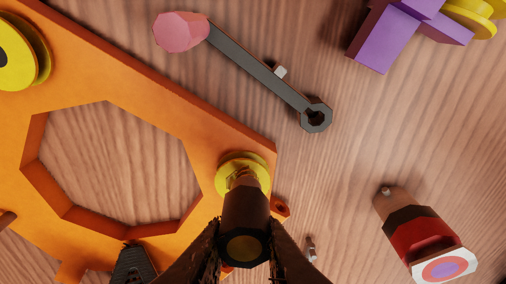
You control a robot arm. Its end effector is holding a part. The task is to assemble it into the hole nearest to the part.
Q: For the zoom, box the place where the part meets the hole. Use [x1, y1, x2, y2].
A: [180, 130, 310, 260]
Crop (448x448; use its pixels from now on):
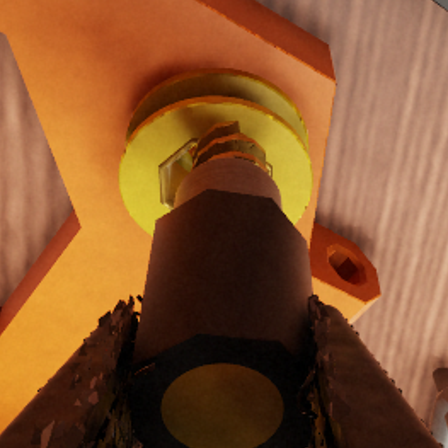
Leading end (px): (229, 149)
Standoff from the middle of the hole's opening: 0.7 mm
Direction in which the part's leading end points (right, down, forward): [-0.01, -0.39, 0.92]
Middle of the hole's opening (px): (215, 185)
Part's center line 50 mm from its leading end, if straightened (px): (225, 416)

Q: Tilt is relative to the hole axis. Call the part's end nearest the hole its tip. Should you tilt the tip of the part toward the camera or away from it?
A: toward

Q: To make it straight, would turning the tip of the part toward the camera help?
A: Yes

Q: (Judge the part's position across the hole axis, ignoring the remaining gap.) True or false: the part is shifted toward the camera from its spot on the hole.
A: True

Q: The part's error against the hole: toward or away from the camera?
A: Toward

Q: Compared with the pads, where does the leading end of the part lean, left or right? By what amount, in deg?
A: 0 degrees
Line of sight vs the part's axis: 31 degrees
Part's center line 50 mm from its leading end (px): (223, 384)
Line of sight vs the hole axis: 39 degrees
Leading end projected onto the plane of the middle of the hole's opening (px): (229, 146)
